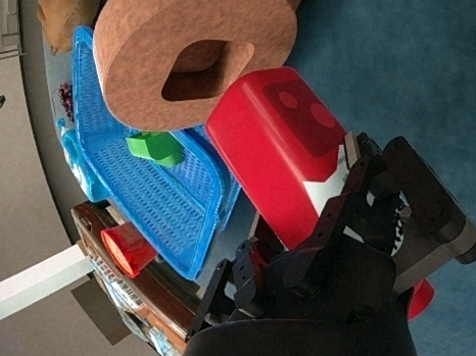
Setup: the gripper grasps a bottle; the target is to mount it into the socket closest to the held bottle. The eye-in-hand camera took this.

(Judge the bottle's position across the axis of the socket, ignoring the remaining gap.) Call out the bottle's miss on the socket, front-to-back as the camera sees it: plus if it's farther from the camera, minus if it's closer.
+2.7 mm
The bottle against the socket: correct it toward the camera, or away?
toward the camera
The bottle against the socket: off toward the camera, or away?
away
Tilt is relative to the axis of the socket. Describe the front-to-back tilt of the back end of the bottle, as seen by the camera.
Leaning away from the camera
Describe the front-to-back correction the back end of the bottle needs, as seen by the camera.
Leaning toward the camera
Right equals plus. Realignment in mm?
-15.6 mm
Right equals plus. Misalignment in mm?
15.6 mm
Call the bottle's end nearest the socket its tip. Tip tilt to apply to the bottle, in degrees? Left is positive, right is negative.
-5.0°
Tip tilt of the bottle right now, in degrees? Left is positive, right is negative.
+5.0°
